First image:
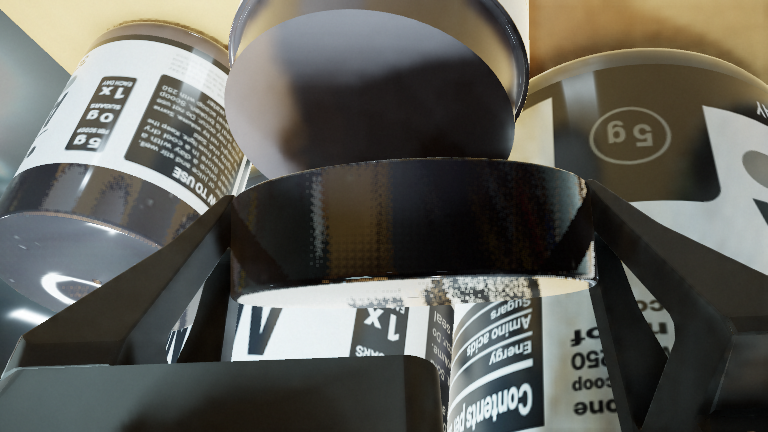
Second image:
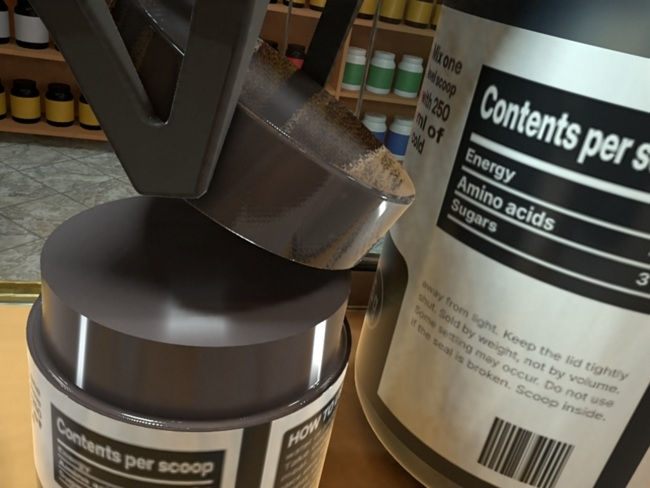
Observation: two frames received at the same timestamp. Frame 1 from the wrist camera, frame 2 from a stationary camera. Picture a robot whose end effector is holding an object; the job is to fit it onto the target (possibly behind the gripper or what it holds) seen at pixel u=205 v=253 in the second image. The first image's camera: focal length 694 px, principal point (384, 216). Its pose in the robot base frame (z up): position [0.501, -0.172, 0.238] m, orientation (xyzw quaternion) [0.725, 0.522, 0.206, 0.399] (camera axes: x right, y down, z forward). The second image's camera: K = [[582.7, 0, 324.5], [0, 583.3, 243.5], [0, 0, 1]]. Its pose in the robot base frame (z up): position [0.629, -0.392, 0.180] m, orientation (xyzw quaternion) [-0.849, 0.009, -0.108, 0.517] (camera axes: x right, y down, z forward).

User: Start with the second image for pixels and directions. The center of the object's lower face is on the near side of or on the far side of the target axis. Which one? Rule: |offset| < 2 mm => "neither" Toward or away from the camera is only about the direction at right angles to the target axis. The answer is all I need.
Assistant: Far side
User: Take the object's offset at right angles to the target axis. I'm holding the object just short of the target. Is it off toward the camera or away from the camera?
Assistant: It's off away from the camera.
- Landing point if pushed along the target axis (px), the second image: (226, 234)
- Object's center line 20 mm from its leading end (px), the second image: (276, 98)
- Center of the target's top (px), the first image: (367, 131)
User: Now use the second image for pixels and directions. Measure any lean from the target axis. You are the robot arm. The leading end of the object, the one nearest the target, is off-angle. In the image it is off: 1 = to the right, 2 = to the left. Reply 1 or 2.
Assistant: 2
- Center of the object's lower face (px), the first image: (408, 204)
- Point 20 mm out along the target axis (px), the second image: (211, 187)
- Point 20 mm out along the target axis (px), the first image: (358, 184)
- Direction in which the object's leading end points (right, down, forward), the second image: [-0.61, 0.72, 0.33]
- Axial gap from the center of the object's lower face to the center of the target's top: 25.2 mm
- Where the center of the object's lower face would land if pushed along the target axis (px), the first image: (417, 135)
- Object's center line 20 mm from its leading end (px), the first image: (412, 279)
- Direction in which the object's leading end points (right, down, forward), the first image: [-0.04, -0.98, 0.19]
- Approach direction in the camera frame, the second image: [-0.17, 0.88, 0.44]
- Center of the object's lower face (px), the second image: (235, 155)
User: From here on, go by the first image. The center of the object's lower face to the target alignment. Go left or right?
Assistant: Left
